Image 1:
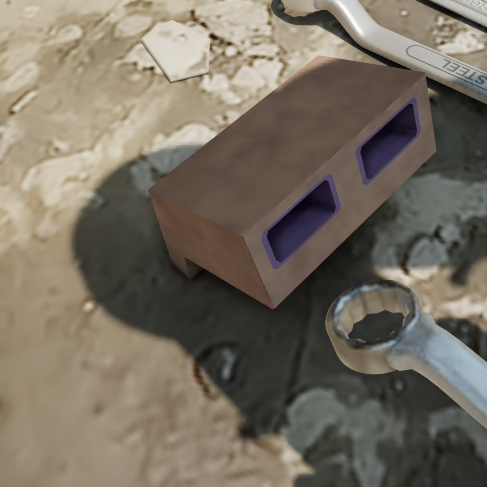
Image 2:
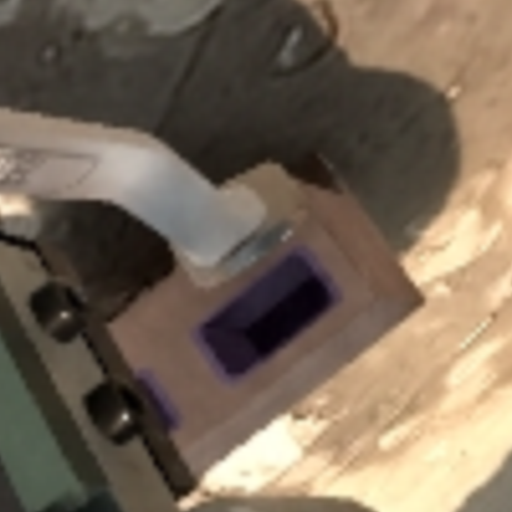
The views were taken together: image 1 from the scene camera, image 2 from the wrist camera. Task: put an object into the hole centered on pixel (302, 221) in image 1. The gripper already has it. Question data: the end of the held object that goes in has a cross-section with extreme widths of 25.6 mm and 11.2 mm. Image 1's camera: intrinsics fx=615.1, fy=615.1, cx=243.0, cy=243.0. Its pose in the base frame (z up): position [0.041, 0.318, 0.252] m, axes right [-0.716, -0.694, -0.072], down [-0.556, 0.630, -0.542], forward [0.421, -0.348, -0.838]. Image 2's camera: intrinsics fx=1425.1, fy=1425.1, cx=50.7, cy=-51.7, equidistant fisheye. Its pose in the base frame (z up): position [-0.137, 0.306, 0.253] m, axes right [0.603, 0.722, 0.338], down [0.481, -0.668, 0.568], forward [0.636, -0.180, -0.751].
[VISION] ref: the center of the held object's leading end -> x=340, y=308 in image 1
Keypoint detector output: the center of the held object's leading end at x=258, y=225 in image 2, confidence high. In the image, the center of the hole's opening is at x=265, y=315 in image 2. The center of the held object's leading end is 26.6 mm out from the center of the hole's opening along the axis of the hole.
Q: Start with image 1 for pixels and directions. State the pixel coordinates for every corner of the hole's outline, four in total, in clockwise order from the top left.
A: x=265, y=233, x=327, y=177, x=336, y=210, x=278, y=265
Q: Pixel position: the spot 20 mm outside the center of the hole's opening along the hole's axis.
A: x=352, y=242
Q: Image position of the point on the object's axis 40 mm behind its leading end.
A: x=467, y=367
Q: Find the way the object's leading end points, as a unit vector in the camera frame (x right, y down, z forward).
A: [-0.63, -0.26, 0.73]
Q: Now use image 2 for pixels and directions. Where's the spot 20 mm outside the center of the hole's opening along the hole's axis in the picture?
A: x=234, y=314
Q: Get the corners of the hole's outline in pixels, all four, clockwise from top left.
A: x=196, y=330, x=297, y=248, x=336, y=300, x=232, y=381
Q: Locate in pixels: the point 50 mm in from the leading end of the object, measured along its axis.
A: x=172, y=224
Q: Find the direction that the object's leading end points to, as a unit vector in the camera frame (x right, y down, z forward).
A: [0.41, 0.19, 0.89]
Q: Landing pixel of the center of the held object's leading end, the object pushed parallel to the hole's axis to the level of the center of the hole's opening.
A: x=297, y=234
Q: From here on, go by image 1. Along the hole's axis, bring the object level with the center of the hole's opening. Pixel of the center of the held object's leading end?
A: x=276, y=274
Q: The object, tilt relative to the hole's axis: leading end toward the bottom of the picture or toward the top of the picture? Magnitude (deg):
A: Down, 3 degrees
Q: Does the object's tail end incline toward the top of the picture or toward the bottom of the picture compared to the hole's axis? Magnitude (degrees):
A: Up, 3 degrees
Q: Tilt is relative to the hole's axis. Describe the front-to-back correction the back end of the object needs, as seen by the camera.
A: Leaning away from the camera
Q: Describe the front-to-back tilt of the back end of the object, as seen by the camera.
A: Leaning toward the camera
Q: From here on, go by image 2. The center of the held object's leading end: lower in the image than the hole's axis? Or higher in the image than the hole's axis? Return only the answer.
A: Higher
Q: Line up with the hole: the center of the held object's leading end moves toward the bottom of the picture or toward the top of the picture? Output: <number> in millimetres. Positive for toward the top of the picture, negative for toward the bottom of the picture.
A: -18
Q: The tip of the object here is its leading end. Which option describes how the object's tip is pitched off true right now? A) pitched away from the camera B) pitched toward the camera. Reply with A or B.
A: A
